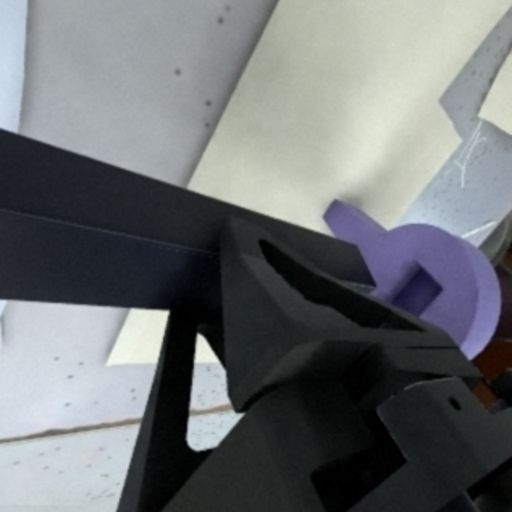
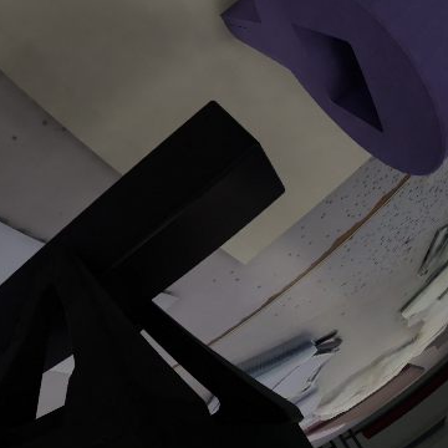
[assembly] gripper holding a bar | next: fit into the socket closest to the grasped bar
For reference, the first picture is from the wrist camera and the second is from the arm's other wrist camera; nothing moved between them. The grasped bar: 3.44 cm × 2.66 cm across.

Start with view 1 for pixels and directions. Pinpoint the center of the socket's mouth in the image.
x=405, y=295
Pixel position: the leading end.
x=343, y=283
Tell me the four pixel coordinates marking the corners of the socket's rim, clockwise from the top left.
x=410, y=254, x=444, y=288, x=400, y=337, x=372, y=301
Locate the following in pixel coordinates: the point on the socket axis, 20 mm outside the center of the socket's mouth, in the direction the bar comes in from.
x=384, y=291
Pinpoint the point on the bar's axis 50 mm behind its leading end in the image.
x=270, y=269
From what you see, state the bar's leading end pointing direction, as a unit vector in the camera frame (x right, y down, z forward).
[0.65, 0.14, 0.74]
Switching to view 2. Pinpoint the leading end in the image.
x=252, y=146
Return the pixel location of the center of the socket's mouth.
x=339, y=77
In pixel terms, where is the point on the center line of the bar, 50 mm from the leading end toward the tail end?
x=141, y=238
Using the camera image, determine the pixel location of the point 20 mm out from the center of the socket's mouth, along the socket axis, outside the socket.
x=292, y=119
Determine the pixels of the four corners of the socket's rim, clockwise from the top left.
x=289, y=22, x=350, y=42, x=384, y=134, x=331, y=101
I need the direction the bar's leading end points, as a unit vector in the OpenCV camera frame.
[0.76, -0.65, -0.02]
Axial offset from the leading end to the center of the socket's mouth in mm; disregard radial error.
34 mm
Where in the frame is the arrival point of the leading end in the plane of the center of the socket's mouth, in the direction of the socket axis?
x=323, y=83
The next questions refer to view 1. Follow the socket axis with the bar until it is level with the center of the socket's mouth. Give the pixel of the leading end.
x=382, y=290
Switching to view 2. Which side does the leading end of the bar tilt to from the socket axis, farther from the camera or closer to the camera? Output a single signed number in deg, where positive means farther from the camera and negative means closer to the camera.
+3
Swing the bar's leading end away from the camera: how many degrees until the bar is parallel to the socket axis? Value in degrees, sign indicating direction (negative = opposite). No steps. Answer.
-3
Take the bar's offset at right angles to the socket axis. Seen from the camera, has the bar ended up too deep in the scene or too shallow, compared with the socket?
Too deep
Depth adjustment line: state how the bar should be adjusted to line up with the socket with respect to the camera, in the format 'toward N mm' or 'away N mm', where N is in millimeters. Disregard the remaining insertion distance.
toward 16 mm
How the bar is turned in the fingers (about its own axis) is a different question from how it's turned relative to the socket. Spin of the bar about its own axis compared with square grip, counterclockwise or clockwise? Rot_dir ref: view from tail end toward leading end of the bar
Clockwise
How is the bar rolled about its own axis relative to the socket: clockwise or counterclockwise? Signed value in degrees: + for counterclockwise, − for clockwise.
-15
